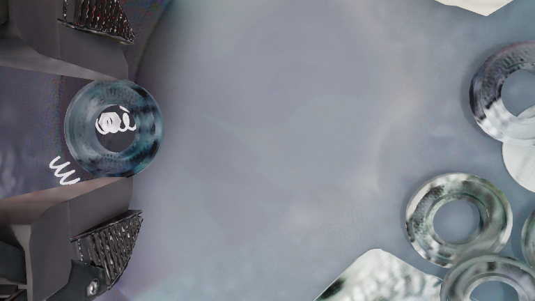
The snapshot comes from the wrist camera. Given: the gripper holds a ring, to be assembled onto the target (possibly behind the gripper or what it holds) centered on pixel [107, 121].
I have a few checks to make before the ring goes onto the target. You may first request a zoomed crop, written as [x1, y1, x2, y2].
[60, 60, 200, 200]
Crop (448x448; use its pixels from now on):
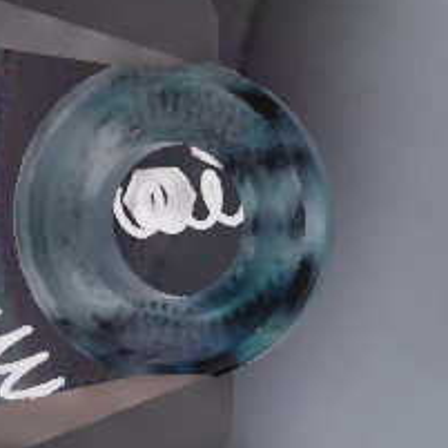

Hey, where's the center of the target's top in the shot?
[151, 196]

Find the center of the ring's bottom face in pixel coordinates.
[185, 220]

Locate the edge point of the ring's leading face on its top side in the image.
[179, 62]

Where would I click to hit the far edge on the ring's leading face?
[36, 223]

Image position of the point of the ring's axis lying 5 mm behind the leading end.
[168, 220]

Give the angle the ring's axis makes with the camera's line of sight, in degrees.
27 degrees

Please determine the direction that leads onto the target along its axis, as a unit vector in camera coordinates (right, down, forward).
[0.12, -0.08, 0.99]

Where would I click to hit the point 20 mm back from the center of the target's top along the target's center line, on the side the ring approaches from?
[76, 196]

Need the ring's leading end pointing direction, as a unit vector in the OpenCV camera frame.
[0.10, -0.05, 0.99]

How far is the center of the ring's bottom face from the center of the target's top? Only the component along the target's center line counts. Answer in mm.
6.0 mm

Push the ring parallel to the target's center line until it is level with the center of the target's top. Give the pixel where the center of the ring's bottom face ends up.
[204, 219]

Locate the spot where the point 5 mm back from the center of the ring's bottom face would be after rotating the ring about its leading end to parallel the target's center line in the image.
[168, 221]

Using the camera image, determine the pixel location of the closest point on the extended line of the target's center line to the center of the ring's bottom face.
[131, 196]

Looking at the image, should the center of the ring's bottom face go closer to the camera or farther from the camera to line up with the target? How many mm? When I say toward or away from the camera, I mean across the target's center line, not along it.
farther, 8.4 mm

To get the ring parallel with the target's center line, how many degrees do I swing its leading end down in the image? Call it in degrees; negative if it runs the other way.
-2

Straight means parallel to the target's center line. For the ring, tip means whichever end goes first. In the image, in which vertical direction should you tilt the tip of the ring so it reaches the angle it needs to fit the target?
Up

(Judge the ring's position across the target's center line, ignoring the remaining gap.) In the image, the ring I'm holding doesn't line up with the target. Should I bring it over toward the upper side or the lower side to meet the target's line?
upper
